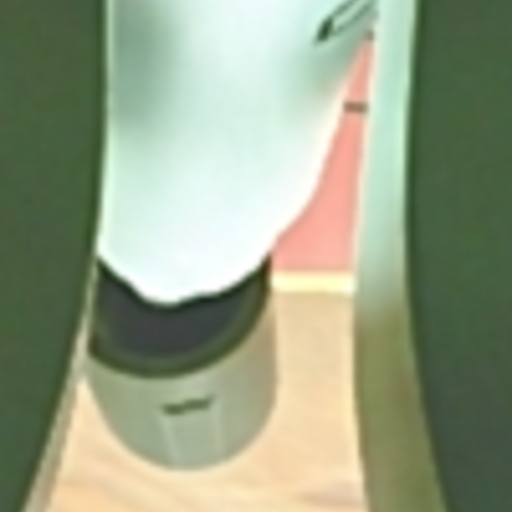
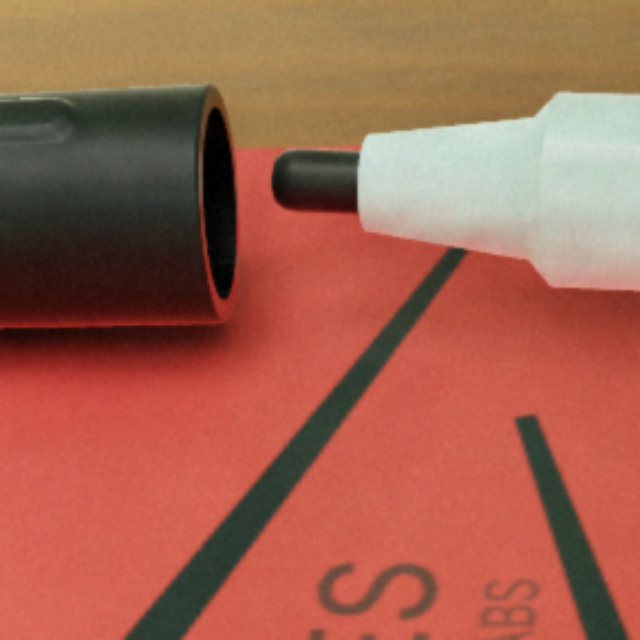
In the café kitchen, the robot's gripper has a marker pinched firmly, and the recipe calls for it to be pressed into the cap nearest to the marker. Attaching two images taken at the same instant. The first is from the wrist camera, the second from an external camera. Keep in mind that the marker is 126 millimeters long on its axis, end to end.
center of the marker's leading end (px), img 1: (163, 278)
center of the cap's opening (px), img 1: (158, 266)
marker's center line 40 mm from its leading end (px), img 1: (207, 65)
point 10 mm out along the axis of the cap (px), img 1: (149, 224)
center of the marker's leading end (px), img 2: (275, 179)
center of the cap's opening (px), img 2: (219, 203)
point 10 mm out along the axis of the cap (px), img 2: (375, 198)
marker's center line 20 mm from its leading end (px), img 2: (587, 191)
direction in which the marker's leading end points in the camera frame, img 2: [-0.99, -0.06, 0.16]
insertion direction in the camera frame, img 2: [-1.00, 0.02, 0.07]
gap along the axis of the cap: 3.9 mm
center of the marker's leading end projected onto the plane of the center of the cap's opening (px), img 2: (215, 181)
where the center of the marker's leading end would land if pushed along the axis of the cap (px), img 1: (166, 294)
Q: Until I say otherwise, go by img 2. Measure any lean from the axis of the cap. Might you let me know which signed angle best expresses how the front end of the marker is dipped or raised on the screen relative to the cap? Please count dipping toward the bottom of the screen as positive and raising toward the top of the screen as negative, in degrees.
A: -4°
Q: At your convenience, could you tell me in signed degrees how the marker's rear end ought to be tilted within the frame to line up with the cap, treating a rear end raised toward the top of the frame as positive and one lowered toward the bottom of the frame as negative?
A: +4°
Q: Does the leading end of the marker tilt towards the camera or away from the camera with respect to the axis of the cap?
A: away
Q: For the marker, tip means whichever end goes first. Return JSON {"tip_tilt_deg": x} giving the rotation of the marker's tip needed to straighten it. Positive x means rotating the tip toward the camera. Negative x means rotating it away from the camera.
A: {"tip_tilt_deg": 5}
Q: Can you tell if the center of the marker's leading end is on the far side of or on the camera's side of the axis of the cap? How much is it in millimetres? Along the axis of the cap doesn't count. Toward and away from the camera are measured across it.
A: camera's side, 1.3 mm
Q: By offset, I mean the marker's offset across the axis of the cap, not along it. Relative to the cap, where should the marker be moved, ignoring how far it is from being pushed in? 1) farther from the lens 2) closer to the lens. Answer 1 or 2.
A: 1
